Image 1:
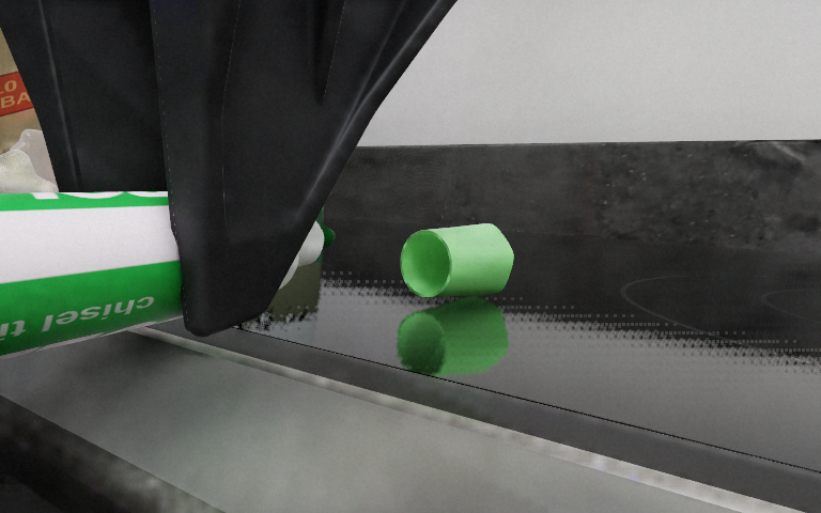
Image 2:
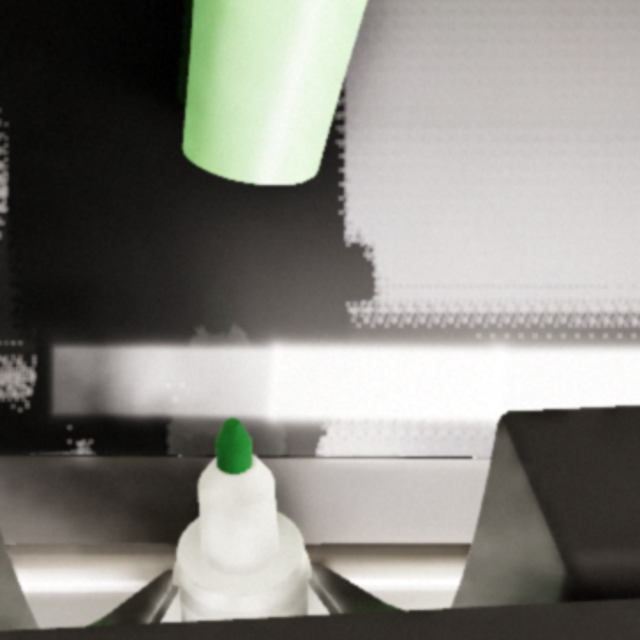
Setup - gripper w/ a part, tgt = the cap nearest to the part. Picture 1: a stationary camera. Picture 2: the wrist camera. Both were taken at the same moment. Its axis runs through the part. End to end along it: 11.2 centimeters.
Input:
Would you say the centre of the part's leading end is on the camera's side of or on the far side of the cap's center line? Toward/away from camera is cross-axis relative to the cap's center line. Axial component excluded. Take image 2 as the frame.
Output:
Camera's side
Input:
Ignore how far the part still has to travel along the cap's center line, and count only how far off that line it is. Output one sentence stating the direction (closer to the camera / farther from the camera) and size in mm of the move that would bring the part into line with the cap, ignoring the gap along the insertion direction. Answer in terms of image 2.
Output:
Move it 6.5 mm farther from the camera.
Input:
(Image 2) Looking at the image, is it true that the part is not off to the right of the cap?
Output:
No
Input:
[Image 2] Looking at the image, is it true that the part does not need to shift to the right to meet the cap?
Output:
Yes
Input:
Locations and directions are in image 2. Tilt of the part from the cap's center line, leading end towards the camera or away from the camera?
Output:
Towards
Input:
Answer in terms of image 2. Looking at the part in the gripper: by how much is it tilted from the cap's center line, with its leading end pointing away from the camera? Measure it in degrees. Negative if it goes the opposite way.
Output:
-4.7
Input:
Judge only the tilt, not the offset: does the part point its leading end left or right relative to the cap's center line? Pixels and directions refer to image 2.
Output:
Left
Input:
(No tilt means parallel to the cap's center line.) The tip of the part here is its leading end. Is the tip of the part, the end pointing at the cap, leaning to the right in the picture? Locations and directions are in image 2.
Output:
No
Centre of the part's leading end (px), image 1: [332, 235]
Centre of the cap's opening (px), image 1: [425, 263]
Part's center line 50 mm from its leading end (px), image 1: [79, 266]
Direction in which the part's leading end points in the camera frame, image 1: [0.48, -0.10, 0.87]
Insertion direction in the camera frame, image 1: [0.66, -0.04, 0.75]
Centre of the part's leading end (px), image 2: [231, 421]
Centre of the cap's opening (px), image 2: [250, 157]
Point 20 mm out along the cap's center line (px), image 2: [223, 311]
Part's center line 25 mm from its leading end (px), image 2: [242, 583]
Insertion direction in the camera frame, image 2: [0.16, -0.93, -0.33]
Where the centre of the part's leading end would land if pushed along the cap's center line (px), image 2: [275, 183]
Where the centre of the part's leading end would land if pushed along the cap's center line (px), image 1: [434, 234]
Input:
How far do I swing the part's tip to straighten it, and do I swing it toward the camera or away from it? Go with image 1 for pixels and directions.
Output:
12.0°, toward the camera
